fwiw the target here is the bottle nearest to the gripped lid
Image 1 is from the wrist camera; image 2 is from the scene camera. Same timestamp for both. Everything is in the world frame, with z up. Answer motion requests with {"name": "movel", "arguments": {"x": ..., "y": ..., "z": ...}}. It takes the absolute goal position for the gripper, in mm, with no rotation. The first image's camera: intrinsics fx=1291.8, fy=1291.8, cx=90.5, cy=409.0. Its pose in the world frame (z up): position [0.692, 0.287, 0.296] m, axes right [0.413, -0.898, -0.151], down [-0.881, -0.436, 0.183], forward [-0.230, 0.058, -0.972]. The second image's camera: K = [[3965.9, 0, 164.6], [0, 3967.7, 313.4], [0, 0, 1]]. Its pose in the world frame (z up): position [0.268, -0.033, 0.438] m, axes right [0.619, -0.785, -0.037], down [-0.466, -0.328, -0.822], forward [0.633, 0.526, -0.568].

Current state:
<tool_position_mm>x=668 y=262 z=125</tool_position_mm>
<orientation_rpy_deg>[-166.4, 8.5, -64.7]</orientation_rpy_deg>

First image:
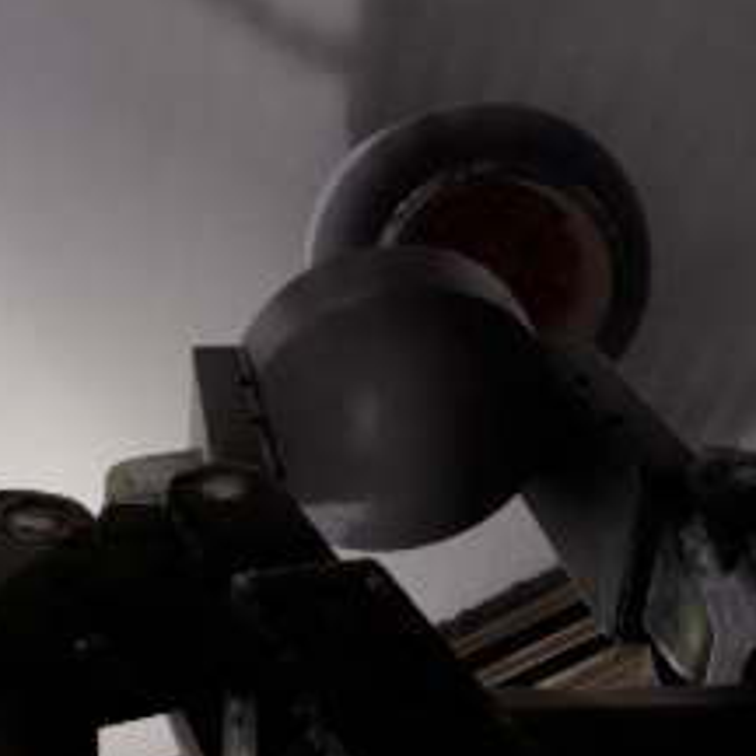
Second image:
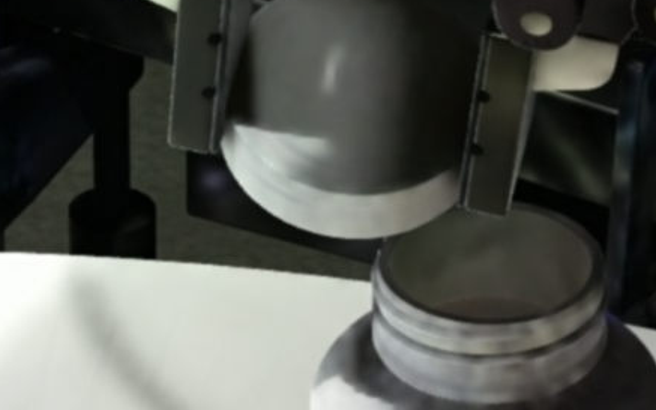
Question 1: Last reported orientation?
[-166.4, 8.5, -64.7]
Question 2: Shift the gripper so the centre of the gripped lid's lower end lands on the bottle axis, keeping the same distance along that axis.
{"name": "movel", "arguments": {"x": 686, "y": 249, "z": 125}}
